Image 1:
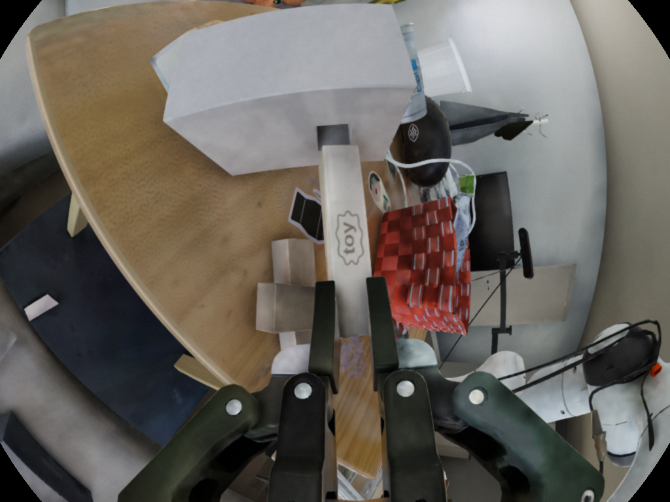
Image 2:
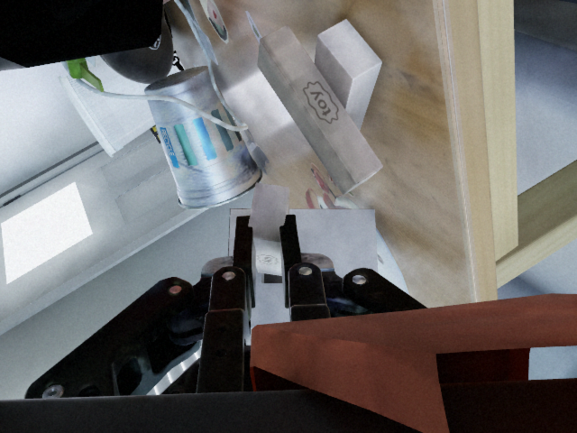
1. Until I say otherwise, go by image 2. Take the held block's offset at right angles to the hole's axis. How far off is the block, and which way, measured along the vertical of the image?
3.1 mm toward the top

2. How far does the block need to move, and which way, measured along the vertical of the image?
3.1 mm toward the bottom

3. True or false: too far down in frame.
False

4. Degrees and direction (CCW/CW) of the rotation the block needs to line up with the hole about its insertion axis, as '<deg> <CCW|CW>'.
8.1 CCW

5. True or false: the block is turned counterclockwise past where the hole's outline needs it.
False

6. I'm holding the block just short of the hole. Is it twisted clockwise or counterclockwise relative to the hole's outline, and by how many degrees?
Clockwise, 8.1 degrees.

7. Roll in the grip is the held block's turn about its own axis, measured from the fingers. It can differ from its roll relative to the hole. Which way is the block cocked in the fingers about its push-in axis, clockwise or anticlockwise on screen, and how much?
clockwise, 11.4°

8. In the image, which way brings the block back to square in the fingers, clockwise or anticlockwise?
anticlockwise

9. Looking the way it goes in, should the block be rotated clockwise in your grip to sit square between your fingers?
No
